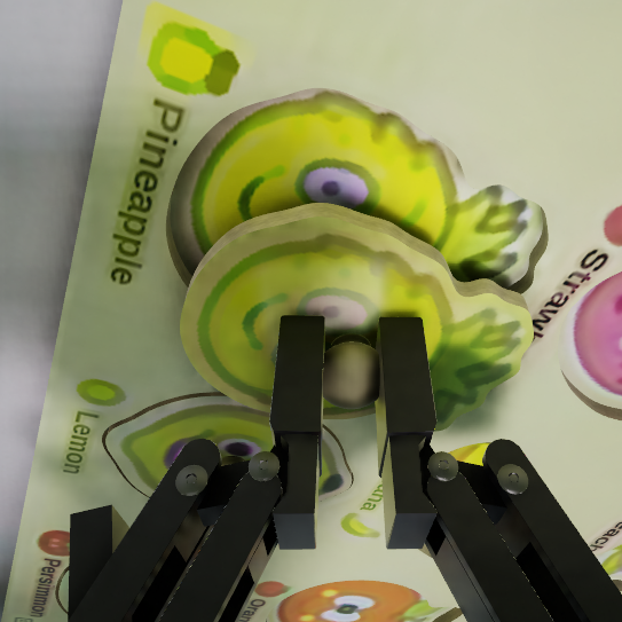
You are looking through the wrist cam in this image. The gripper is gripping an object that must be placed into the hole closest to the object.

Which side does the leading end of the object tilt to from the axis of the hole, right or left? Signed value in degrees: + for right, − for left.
1

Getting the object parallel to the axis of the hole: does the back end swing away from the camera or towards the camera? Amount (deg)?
Towards, 1 deg

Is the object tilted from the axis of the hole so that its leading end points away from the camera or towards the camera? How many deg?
Towards, 1 deg

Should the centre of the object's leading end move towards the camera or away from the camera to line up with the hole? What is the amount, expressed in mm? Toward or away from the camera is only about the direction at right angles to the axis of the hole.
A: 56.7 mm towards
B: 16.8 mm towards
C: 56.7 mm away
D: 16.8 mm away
B

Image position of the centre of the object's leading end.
(358, 330)

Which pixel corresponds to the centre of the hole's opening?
(359, 252)

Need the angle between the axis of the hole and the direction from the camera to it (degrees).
37 deg

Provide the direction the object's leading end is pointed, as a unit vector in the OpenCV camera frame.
[-0.03, -0.65, 0.75]

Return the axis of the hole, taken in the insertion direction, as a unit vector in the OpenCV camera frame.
[-0.05, -0.64, 0.77]

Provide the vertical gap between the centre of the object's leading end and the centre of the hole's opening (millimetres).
2.1 mm

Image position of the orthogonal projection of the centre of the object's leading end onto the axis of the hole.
(359, 259)

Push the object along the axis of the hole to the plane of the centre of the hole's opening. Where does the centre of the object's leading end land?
(358, 323)

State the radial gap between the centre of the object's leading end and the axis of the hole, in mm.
16.9 mm
